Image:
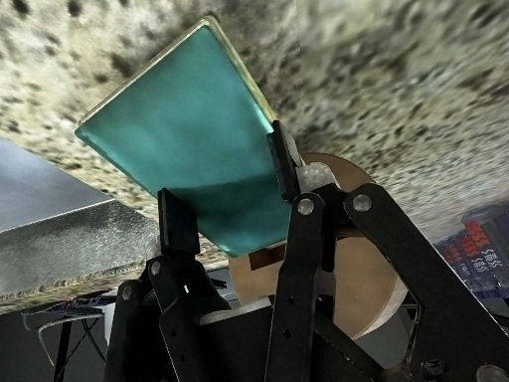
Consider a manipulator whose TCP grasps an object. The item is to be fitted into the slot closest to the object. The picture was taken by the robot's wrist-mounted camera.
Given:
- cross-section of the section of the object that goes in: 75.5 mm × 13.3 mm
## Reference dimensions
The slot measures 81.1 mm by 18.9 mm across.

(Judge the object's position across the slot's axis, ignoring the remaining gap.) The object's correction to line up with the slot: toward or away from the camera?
Toward
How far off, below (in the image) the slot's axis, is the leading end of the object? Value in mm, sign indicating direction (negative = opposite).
-2.6
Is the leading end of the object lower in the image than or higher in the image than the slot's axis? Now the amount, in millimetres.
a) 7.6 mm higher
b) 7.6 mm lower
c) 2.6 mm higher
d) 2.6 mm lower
c
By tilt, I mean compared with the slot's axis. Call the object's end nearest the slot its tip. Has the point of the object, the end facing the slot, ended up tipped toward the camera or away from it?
Toward the camera
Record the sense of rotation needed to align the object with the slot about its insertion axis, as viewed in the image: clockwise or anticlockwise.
clockwise
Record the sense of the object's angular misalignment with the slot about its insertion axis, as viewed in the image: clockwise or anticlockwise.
anticlockwise
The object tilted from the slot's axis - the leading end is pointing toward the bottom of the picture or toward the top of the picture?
Down
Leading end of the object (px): (279, 234)
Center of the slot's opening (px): (293, 241)
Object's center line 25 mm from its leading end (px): (259, 213)
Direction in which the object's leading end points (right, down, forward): [0.54, 0.61, 0.57]
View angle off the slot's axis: 32.2°
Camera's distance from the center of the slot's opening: 17.5 cm
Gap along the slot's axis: 9.8 mm
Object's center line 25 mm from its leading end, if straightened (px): (255, 229)
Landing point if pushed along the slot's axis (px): (287, 236)
